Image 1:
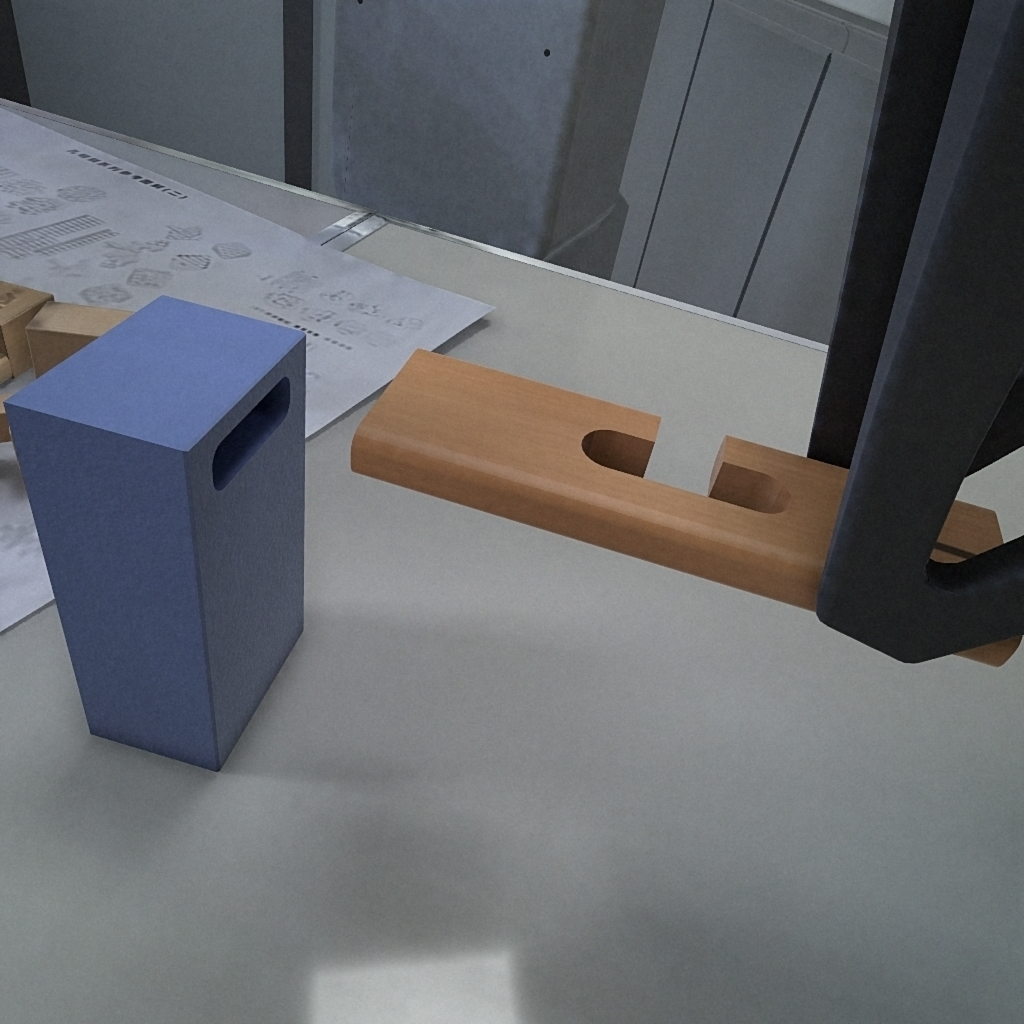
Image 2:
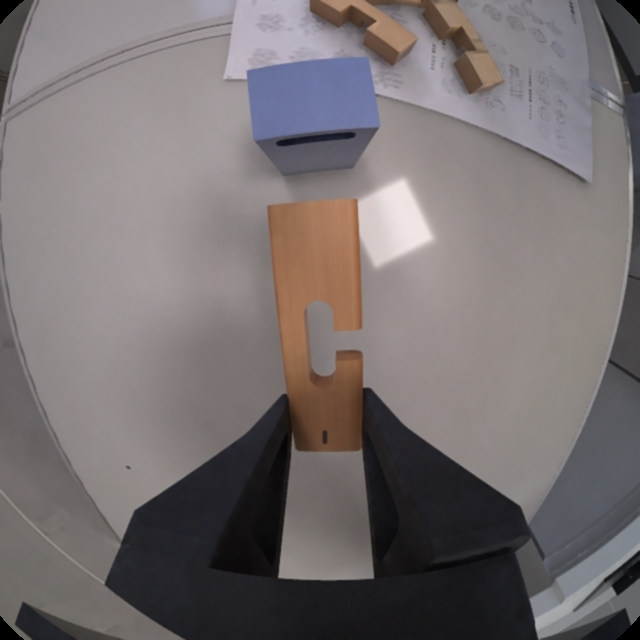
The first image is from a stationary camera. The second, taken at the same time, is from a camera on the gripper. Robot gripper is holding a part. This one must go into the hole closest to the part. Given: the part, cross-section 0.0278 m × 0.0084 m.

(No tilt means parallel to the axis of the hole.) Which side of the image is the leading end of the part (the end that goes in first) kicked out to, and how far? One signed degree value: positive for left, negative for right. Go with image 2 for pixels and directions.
-3°

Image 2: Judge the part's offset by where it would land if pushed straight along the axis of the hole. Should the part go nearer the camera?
No

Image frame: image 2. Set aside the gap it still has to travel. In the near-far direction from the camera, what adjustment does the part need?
Move it farther from the camera.

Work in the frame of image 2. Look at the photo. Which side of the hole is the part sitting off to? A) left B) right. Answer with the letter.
A

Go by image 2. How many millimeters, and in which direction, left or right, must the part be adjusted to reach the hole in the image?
4 mm, right
